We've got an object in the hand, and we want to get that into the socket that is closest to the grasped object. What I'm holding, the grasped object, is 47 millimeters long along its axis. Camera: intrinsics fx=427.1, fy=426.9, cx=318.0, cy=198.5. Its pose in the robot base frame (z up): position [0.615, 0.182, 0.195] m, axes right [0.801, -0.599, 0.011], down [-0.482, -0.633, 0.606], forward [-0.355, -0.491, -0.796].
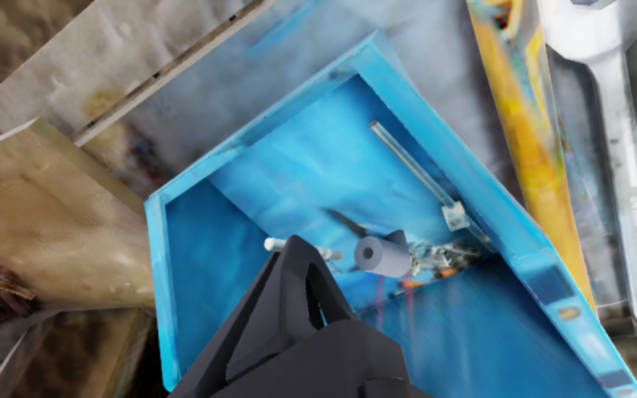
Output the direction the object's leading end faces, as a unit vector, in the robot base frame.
[0.14, -0.87, -0.47]
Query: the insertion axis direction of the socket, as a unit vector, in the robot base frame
[0.15, -0.90, -0.41]
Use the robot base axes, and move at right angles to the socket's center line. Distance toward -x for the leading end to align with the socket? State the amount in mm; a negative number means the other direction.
-1
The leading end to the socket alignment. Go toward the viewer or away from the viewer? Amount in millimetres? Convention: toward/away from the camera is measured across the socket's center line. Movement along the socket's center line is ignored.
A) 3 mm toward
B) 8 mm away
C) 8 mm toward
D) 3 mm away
D
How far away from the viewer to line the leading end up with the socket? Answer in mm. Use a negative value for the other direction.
3
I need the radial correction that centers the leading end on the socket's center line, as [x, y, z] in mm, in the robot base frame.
[1.2, 2.5, -5.0]
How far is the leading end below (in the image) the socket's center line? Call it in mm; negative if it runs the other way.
5
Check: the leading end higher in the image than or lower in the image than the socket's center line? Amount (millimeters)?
Lower, 5 mm
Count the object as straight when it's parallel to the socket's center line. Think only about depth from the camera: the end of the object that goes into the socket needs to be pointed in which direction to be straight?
Toward the camera
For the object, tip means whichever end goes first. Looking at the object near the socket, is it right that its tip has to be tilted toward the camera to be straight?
Yes
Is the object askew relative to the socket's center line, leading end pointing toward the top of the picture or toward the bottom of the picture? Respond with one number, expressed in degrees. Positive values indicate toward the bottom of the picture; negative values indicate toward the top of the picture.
-3
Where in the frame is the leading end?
(339, 256)
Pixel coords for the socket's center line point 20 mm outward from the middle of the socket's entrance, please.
(344, 246)
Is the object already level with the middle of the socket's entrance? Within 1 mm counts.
No
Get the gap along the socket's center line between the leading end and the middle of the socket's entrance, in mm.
25 mm
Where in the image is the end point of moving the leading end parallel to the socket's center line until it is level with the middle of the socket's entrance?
(369, 263)
